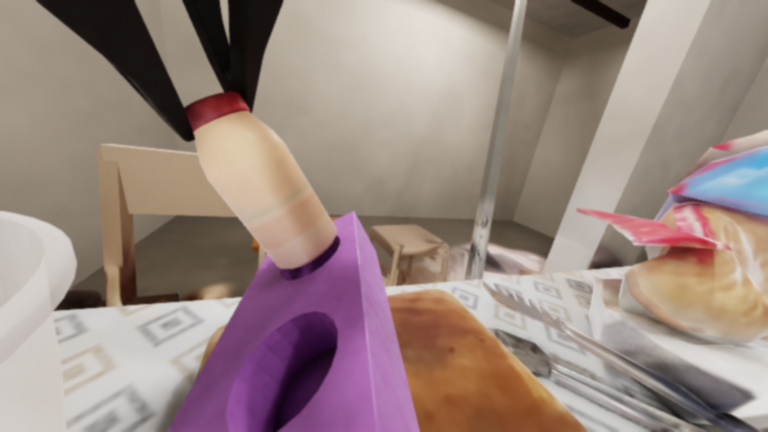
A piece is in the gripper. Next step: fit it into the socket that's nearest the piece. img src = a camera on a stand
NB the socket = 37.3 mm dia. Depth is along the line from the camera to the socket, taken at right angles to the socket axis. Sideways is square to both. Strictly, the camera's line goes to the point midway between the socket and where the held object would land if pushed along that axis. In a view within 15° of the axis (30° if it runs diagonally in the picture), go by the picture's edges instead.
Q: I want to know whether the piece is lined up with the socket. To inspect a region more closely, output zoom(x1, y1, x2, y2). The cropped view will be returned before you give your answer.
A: zoom(180, 110, 430, 360)
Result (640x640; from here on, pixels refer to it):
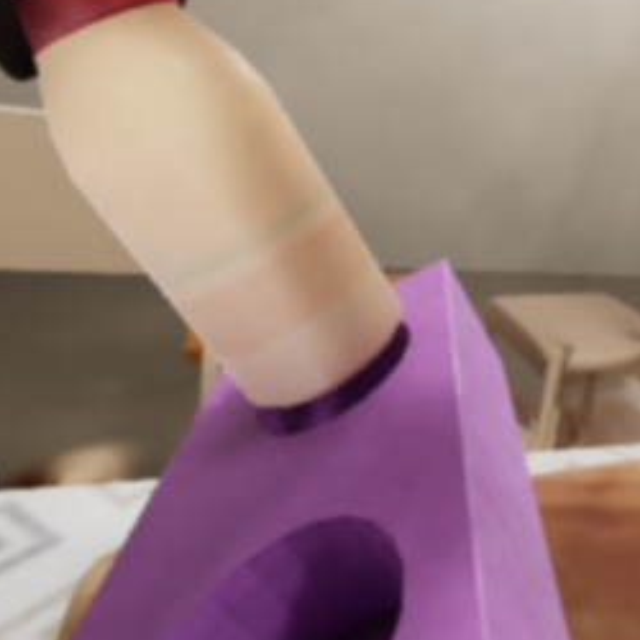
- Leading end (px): (332, 354)
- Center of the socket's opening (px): (334, 372)
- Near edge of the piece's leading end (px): (351, 381)
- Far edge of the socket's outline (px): (317, 346)
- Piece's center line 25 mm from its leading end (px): (267, 260)
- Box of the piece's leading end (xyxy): [259, 307, 403, 411]
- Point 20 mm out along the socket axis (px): (283, 300)
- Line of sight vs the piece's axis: 68°
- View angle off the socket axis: 66°
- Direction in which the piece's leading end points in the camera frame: [0.40, 0.82, 0.40]
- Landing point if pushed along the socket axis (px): (341, 367)
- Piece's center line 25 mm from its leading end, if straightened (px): (267, 261)
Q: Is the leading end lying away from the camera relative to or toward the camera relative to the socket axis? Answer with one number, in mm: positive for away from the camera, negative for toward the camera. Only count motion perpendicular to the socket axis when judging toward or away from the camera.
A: 0.1
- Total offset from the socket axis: 1.8 mm
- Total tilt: 1°
